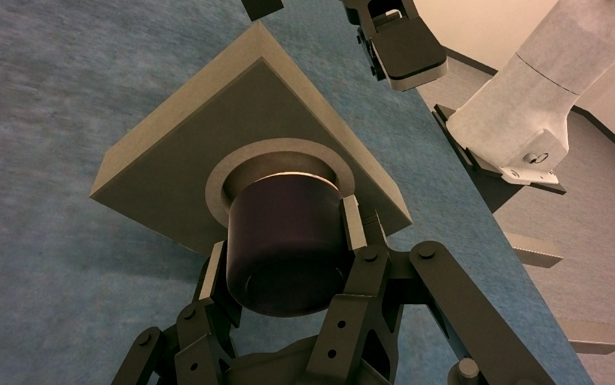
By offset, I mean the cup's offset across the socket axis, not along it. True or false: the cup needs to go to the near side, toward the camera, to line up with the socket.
True

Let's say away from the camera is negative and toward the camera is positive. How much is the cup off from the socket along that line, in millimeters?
-4.2 mm

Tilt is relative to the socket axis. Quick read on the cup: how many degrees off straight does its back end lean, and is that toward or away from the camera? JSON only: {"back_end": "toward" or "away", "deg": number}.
{"back_end": "toward", "deg": 4}

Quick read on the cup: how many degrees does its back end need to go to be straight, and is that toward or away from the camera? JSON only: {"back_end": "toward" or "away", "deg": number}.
{"back_end": "away", "deg": 4}

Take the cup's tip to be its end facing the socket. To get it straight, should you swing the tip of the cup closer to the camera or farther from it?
closer

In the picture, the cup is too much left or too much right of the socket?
Too much right

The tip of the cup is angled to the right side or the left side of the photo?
It is angled to the right side.

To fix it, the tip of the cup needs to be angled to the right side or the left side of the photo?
It needs to be angled to the left side.

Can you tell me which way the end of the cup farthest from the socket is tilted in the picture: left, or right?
Left
